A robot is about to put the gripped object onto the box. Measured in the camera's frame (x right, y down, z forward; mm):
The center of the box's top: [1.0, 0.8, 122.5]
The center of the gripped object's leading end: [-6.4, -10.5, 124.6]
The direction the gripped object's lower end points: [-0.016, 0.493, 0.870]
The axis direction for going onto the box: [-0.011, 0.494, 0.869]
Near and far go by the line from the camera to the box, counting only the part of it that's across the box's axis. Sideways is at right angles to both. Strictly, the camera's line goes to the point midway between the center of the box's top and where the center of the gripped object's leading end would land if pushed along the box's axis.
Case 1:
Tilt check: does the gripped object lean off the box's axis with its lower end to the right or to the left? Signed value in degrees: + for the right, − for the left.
0
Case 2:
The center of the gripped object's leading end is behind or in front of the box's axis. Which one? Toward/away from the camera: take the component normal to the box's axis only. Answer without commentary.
behind
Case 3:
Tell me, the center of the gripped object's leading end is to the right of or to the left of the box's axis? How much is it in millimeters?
left, 7.1 mm
